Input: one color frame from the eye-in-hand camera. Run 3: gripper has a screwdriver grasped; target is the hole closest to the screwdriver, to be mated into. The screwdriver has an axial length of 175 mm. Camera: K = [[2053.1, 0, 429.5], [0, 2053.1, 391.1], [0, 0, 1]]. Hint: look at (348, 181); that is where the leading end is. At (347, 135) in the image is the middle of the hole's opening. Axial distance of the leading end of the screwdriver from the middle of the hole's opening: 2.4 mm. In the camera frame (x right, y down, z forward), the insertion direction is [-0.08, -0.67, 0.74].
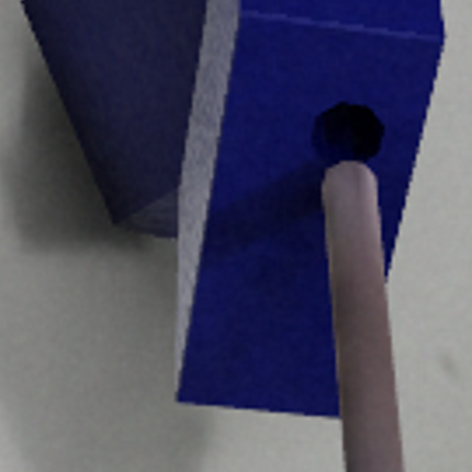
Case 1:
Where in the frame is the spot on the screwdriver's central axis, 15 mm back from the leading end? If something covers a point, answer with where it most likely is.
(358, 303)
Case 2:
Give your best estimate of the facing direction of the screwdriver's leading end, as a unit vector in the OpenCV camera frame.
[-0.08, -0.75, 0.66]
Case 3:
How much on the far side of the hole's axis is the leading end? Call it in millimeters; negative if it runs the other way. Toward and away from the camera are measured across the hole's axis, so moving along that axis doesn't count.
3.2
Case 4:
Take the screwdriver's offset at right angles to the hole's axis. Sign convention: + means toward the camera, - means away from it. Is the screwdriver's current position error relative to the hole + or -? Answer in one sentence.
The error is -.
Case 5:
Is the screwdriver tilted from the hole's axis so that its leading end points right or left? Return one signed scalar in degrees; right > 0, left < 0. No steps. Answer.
-0.1
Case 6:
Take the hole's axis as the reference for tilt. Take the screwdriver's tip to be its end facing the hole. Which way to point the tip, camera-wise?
Away from the camera.
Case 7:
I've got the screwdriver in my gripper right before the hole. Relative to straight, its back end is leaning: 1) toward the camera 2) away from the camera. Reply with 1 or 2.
2
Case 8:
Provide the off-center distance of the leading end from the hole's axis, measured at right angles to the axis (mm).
3.2
